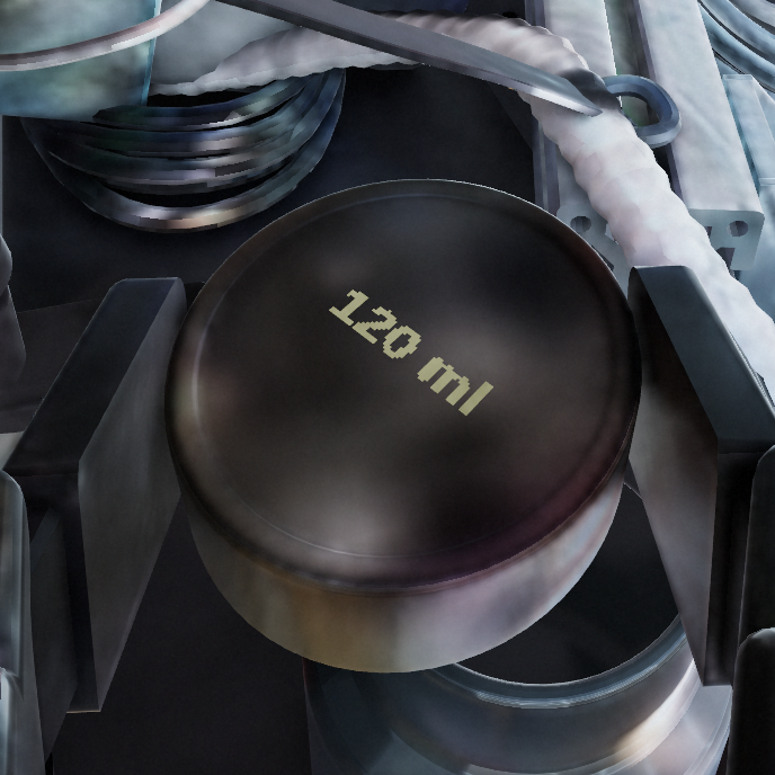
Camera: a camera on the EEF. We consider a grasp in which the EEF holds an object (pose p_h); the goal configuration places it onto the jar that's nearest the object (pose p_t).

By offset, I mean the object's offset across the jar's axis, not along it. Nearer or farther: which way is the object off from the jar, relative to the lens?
Nearer

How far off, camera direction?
4.6 mm too close to the camera.

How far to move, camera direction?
4.6 mm away from the camera.

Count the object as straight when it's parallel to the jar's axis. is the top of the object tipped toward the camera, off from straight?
yes

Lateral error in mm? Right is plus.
-15.4 mm
